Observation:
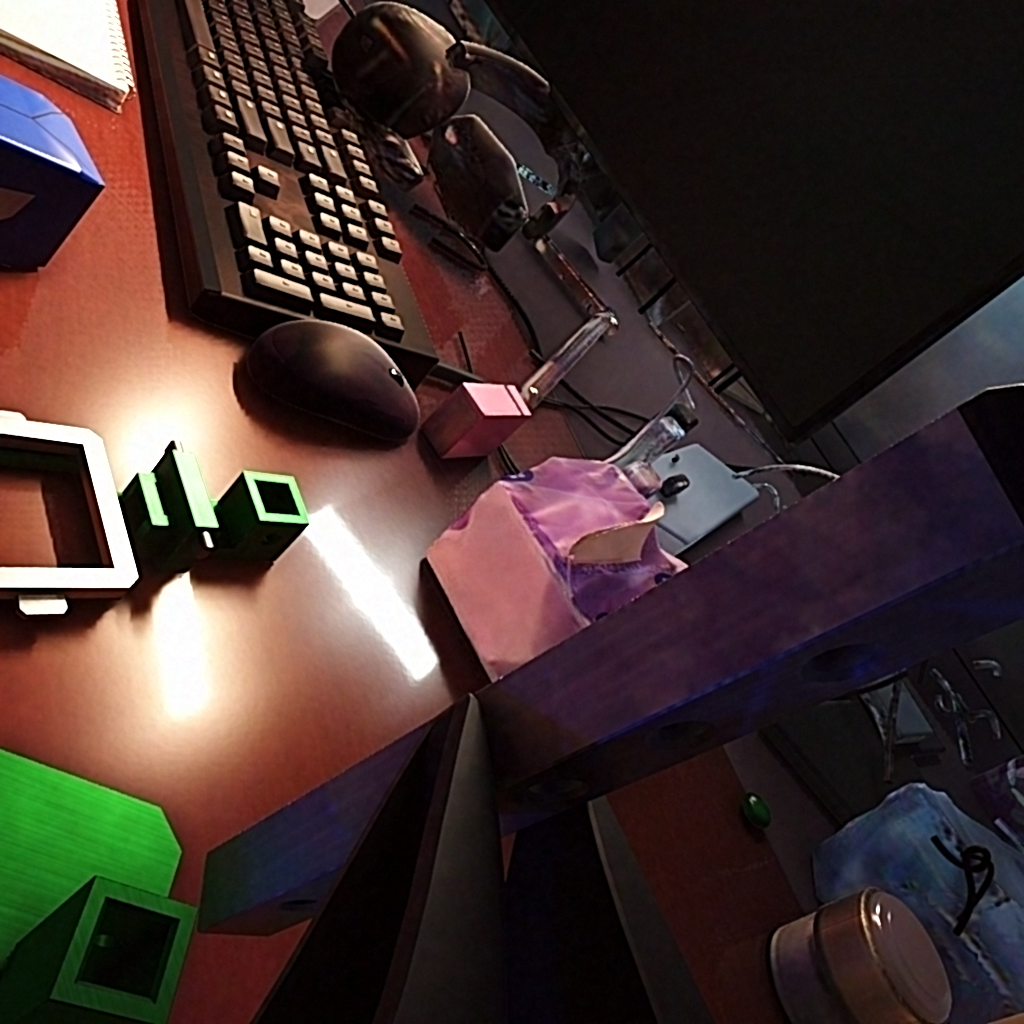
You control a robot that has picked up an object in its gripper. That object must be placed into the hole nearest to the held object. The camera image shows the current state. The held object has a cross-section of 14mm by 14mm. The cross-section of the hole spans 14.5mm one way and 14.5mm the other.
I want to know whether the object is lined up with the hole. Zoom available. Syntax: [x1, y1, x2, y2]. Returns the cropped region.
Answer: [40, 644, 420, 1024]
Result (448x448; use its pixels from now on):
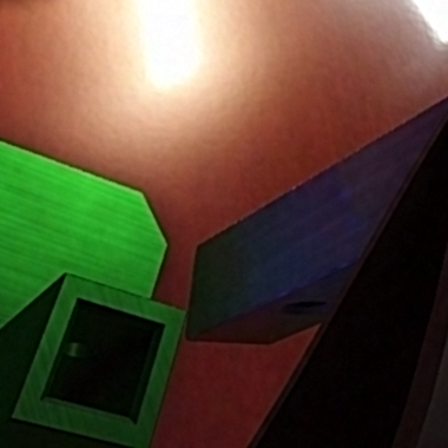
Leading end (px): (225, 298)
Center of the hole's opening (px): (106, 360)
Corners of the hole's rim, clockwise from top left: (79, 301), (161, 327), (133, 420), (44, 397)
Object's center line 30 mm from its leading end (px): (321, 250)
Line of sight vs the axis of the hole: 26.4°
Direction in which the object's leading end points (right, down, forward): [-0.65, 0.50, 0.57]
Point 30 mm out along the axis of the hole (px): (188, 300)
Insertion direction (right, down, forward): [-0.66, 0.57, 0.49]
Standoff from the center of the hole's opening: 32.9 mm
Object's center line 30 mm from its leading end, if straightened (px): (327, 227)
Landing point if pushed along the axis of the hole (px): (133, 363)
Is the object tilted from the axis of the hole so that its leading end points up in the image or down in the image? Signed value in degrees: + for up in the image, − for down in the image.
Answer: 6.6
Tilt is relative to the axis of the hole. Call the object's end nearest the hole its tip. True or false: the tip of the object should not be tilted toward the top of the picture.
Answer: True
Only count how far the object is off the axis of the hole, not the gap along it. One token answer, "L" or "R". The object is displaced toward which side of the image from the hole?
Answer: R
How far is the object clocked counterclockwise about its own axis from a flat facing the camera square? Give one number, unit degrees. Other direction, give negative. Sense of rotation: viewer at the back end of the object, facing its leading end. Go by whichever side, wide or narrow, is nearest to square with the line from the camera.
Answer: -28.2
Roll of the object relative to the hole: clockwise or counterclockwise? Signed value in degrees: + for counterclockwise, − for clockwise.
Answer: 12.1
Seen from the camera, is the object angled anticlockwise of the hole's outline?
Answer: Yes
